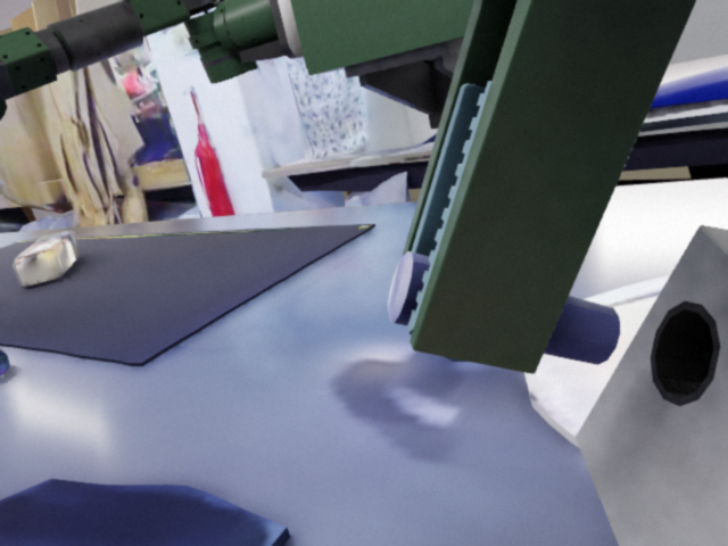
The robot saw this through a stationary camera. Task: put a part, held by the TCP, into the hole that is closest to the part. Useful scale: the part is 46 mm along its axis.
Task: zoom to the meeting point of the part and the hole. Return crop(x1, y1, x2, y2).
crop(468, 230, 728, 490)
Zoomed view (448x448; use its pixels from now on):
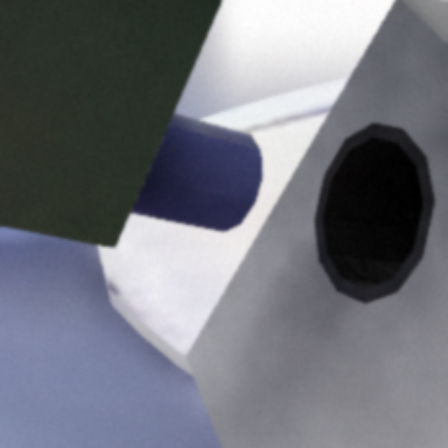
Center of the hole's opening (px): (369, 212)
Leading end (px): (237, 183)
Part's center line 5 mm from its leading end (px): (201, 174)
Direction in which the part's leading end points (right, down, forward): [0.96, 0.22, 0.16]
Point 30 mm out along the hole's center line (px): (130, 178)
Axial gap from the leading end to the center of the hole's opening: 1.43 cm
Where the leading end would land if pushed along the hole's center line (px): (346, 198)
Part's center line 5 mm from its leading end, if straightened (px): (199, 177)
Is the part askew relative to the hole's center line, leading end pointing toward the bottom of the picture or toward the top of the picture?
Down
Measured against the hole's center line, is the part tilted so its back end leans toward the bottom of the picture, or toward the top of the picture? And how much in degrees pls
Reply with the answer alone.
Up, 4°
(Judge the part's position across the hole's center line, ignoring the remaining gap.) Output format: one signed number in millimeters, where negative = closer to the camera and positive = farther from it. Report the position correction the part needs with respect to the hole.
-4.4
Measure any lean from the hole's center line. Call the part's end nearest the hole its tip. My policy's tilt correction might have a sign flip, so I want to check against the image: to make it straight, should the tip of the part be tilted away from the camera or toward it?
The tip should be tilted toward the camera.
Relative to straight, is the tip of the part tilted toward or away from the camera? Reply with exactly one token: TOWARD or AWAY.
AWAY
